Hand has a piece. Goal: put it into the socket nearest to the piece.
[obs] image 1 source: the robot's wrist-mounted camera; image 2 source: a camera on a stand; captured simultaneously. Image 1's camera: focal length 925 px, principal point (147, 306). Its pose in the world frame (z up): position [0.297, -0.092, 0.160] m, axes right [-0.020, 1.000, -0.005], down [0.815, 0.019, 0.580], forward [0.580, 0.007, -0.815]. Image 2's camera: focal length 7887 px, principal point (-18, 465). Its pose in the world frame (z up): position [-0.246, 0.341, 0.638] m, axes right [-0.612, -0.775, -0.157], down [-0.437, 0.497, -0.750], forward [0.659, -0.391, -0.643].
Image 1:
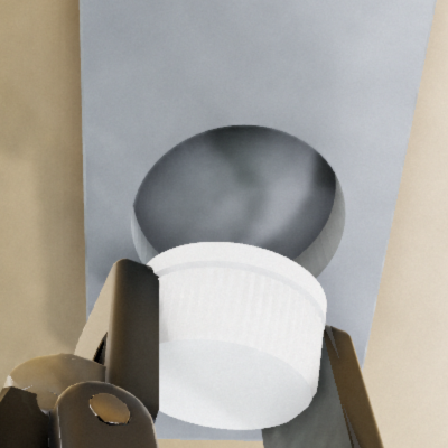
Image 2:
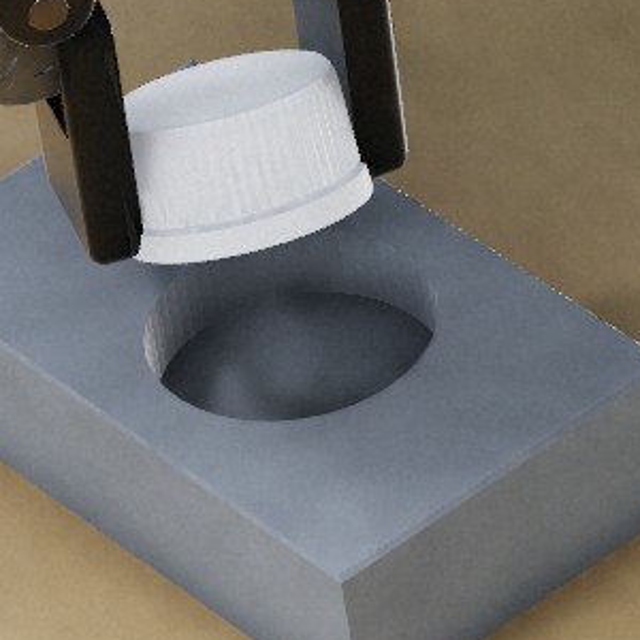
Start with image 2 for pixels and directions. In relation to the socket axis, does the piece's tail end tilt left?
yes
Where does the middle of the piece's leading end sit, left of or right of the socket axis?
left
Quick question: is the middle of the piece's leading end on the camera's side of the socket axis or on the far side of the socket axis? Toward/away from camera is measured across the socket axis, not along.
far side
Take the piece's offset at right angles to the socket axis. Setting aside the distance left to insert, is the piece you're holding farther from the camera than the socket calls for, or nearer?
Farther
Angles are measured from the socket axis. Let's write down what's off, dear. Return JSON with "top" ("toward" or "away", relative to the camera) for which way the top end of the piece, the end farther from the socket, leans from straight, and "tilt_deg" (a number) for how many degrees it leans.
{"top": "away", "tilt_deg": 24}
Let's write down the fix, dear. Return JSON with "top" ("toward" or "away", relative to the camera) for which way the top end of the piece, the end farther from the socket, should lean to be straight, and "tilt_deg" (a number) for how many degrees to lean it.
{"top": "toward", "tilt_deg": 24}
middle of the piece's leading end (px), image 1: (230, 298)
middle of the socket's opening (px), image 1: (237, 224)
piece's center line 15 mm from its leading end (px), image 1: (219, 377)
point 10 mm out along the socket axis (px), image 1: (242, 255)
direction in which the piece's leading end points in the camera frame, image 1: [0.17, -0.83, 0.53]
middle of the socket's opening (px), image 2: (290, 323)
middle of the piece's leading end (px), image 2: (249, 219)
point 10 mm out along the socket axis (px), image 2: (280, 261)
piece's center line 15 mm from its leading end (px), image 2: (219, 104)
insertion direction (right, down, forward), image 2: [0.16, 0.75, 0.64]
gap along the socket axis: 12 mm
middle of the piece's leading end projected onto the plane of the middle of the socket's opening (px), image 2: (262, 292)
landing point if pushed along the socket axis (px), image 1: (226, 260)
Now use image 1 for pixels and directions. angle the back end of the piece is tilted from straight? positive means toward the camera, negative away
-20°
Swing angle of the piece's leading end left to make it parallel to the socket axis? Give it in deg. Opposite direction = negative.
+13
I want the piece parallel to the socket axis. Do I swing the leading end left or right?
left
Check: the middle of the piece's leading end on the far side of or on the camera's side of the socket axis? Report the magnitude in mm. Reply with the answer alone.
far side, 7 mm
